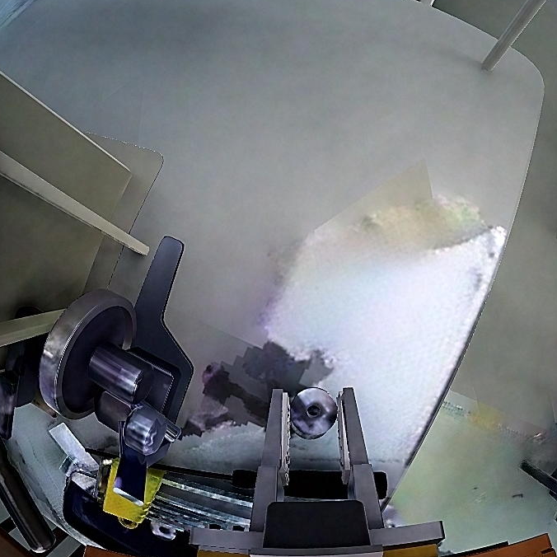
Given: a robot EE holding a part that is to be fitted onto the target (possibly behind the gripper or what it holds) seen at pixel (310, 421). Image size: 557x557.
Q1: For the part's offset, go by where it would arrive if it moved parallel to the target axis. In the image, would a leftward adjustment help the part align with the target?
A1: Yes
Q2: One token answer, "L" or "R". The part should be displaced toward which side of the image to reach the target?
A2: L
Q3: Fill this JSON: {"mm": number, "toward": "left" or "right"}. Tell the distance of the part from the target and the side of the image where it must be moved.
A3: {"mm": 1.7, "toward": "left"}
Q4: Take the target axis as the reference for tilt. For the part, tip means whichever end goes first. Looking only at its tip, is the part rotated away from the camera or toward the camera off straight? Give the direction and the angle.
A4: Away from the camera, 9°
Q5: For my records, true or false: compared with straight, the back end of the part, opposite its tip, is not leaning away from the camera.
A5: True
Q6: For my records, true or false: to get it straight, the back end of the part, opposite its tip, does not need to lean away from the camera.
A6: False
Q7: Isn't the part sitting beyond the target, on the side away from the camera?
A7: No
